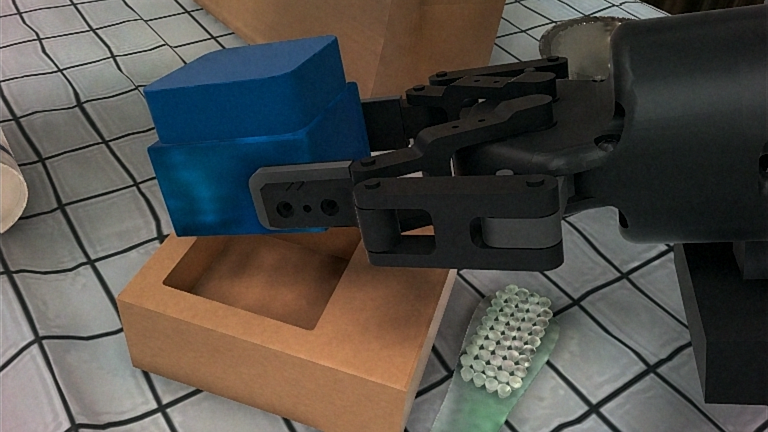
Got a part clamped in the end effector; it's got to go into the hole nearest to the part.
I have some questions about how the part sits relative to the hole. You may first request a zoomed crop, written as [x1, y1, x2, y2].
[170, 0, 570, 400]
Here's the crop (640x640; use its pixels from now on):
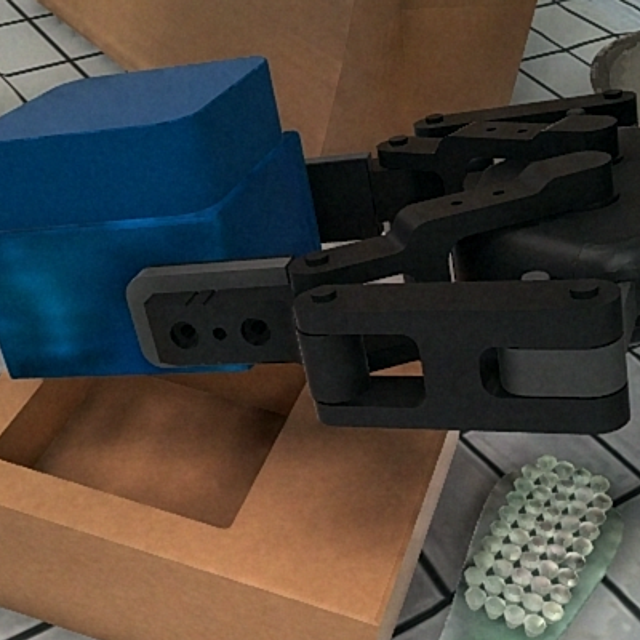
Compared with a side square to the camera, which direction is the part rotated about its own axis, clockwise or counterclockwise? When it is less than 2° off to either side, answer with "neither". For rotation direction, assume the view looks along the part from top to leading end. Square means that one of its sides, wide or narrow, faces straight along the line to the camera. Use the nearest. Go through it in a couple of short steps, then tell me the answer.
Across its leading end, its midline runs from (68,322) to (292,310)
Square to the camera, that would run from (53,347) to (295,286)
So it's rolled about 28° clockwise
Final answer: Clockwise
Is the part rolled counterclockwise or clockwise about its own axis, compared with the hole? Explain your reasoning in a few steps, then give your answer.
Across its leading end, its midline runs from (68,322) to (292,310)
Matched to the hole, that would run from (72,318) to (289,313)
So it's rolled about 4° counterclockwise
Final answer: Counterclockwise
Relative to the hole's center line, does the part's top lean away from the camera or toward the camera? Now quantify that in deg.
17° away
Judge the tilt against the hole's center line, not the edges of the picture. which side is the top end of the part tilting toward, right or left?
left
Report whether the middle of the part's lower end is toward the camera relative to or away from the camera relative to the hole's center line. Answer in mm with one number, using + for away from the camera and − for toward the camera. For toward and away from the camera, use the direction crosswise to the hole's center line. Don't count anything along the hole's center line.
9.2
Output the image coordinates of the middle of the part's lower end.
(176,316)
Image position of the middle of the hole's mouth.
(161,405)
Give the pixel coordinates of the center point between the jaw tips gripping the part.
(204,256)
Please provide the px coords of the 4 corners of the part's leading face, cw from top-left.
(7,380), (119,274), (326,260), (251,371)
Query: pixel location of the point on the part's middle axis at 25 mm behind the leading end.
(152,225)
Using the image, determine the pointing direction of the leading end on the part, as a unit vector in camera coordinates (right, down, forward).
[0.17, 0.89, 0.43]
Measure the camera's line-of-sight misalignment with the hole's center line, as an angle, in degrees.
46
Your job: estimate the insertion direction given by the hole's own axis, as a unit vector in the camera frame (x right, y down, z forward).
[-0.09, 0.75, 0.65]
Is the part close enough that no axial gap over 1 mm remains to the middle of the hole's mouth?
No
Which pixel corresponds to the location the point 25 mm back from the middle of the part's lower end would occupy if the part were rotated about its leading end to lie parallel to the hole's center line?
(175,236)
